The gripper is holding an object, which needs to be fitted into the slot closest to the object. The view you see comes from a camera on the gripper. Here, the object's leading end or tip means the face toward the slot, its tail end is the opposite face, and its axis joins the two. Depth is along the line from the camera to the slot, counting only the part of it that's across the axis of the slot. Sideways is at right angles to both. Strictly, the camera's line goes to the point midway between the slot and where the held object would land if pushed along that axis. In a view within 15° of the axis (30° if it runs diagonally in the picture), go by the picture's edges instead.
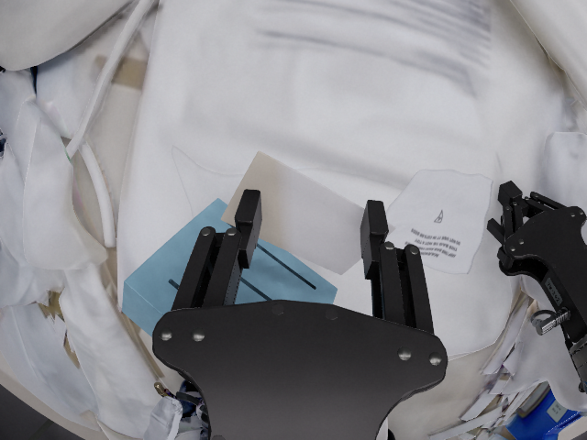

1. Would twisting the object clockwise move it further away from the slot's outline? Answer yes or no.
No
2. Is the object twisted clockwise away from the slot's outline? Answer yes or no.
No
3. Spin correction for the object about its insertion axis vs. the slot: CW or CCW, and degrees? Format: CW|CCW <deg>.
CW 17
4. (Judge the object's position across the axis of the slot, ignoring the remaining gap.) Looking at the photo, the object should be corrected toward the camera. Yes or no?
Yes
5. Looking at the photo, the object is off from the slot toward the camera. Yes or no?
No
